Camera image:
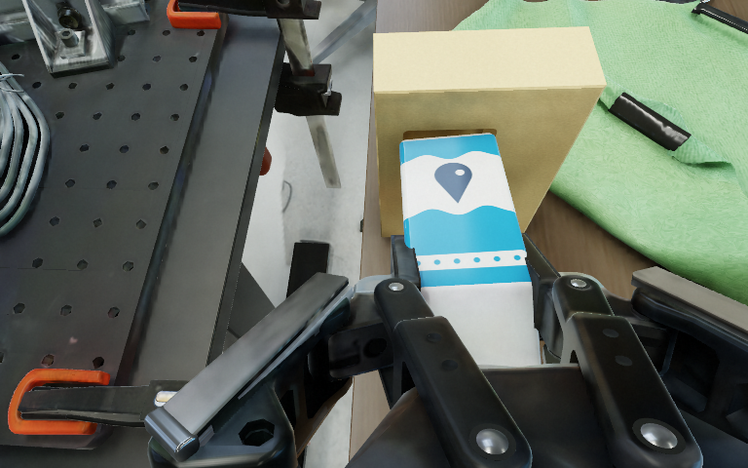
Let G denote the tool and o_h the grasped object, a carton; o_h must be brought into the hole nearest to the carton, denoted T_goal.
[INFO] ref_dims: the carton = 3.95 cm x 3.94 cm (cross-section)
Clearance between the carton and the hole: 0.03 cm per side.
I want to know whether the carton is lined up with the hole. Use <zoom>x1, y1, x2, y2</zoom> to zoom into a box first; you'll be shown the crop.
<zoom>240, 50, 610, 420</zoom>
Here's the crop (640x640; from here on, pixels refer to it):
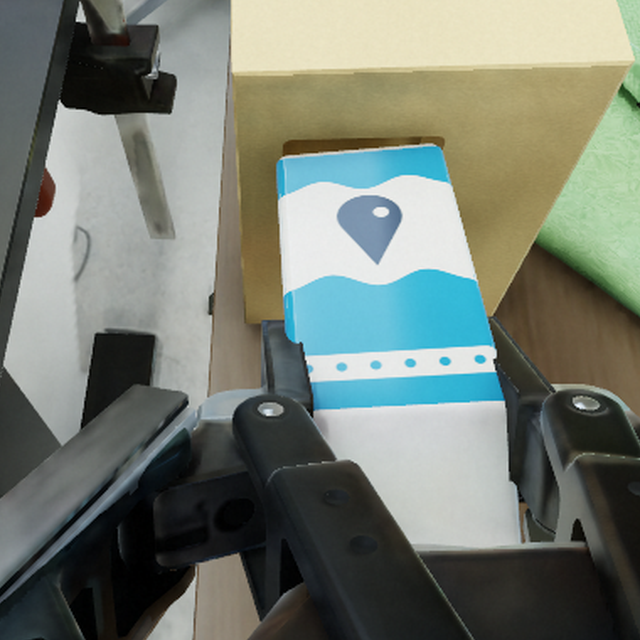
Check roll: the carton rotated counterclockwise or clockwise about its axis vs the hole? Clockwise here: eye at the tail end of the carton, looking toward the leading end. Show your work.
Across its leading end, its midline runs from (282, 214) to (433, 201)
Matched to the hole, that would run from (282, 209) to (432, 206)
So it's rolled about 5° counterclockwise
Answer: counterclockwise
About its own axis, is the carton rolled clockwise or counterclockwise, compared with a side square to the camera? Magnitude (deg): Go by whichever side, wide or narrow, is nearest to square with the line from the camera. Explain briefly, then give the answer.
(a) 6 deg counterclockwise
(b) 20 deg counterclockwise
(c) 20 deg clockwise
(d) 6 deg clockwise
Across its leading end, its midline runs from (282, 214) to (433, 201)
Square to the camera, that would run from (283, 220) to (433, 195)
So it's rolled about 6° clockwise
Answer: d
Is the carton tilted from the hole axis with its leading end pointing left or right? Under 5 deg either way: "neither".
neither
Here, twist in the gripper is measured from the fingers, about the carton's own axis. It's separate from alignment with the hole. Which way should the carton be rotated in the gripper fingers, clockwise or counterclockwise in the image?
Clockwise
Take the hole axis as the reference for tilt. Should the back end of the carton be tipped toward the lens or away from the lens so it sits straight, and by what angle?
Away from the lens, 15°
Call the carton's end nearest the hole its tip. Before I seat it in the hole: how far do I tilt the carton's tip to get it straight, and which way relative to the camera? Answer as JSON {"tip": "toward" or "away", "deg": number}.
{"tip": "toward", "deg": 15}
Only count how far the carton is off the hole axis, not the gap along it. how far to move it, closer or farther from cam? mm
farther, 4.6 mm
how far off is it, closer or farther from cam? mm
closer, 4.6 mm
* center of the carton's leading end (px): (357, 208)
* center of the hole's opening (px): (356, 187)
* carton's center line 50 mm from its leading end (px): (379, 360)
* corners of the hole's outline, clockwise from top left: (283, 140), (447, 135), (419, 227), (280, 230)
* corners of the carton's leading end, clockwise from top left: (276, 153), (439, 138), (429, 256), (287, 267)
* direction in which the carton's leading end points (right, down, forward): [0.01, -0.75, 0.67]
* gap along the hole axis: 9.8 mm
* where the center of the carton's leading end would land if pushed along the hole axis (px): (354, 177)
